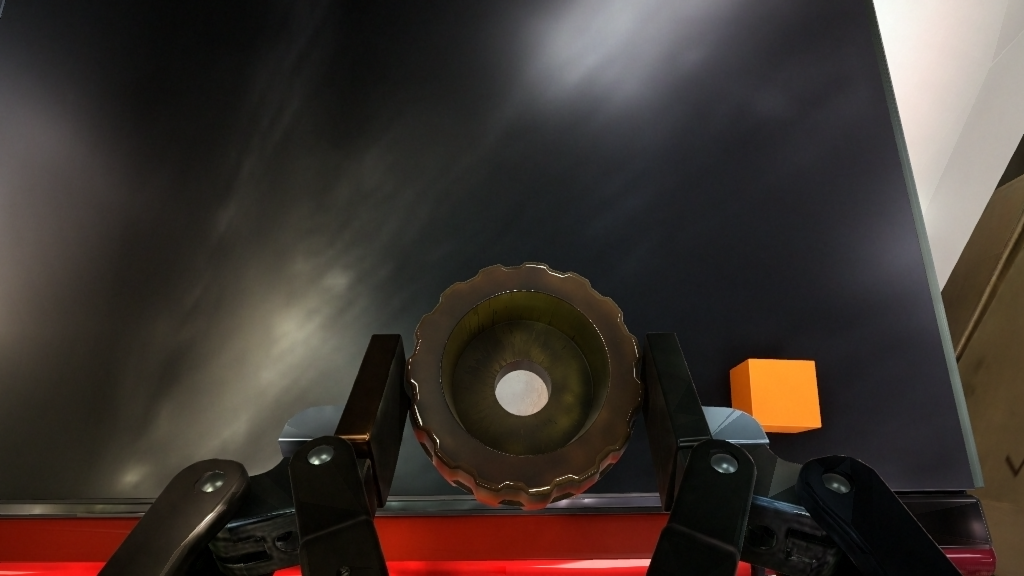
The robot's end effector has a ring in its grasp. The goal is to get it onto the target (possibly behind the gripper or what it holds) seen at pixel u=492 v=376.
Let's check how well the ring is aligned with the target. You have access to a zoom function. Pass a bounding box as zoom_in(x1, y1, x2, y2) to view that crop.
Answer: zoom_in(350, 260, 640, 550)
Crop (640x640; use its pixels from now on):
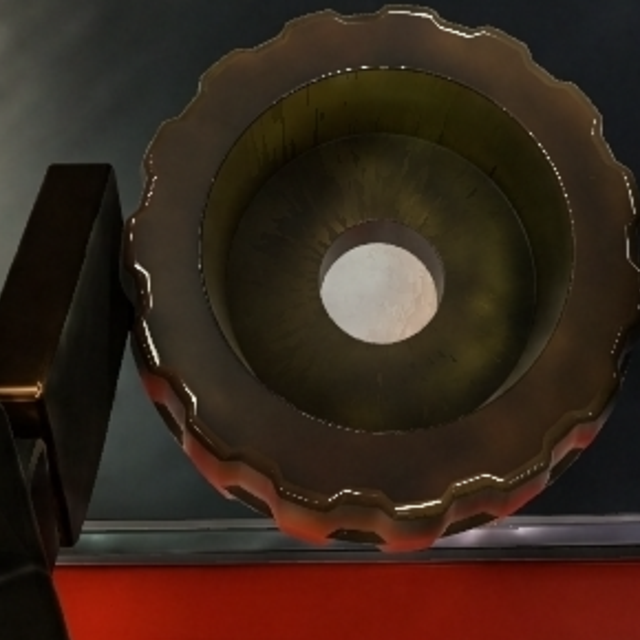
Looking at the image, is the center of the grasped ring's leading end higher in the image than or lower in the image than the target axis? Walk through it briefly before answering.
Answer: Leading end at (378, 302), target at (313, 258)
Gap along the axis ≈ 8.7 mm
Pushed straight on, it lands at (377, 309)
Its miss has a component of 51.8 px toward the bottom of the picture
Scale that way ≈ 7.32 px/mm
Offset = 51.8 / 7.32 = 7.1 mm
Final answer: lower
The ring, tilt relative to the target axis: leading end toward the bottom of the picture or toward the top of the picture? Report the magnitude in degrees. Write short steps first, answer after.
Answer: Leading end at (378, 302)
30 mm back along its center line: (386, 244)
If it were straight, that would be at (380, 269)
The difference has a component of 25.4 px toward the top of the picture
At about 9.11 px/mm, that's 25.4 / 9.11 = 2.8 mm
Its upper end leans asin(2.8 / 30) = 5° that way, so its leading end points toward the bottom of the picture
Final answer: down, 5 deg
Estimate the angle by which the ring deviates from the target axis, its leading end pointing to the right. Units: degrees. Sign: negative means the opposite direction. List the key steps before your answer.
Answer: Leading end at (378, 302)
30 mm back along its center line: (386, 244)
If it were straight, that would be at (380, 269)
The difference has a component of 6.4 px to the right
At about 9.12 px/mm, that's 6.4 / 9.12 = 0.7 mm
Its upper end leans asin(0.7 / 30) = 1° that way, so its leading end points to the left
Final answer: -1
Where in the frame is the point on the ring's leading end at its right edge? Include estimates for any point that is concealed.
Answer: (614, 303)
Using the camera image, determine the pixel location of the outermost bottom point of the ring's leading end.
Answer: (380, 553)
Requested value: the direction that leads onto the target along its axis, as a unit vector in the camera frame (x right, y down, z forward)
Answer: [0.01, 0.29, 0.96]
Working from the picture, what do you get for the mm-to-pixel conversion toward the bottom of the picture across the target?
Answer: 7.2
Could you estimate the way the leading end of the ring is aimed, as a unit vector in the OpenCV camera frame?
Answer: [-0.02, 0.38, 0.93]
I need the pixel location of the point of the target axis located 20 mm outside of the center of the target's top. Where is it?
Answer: (307, 233)
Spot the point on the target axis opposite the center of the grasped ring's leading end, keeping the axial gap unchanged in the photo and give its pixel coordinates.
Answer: (310, 248)
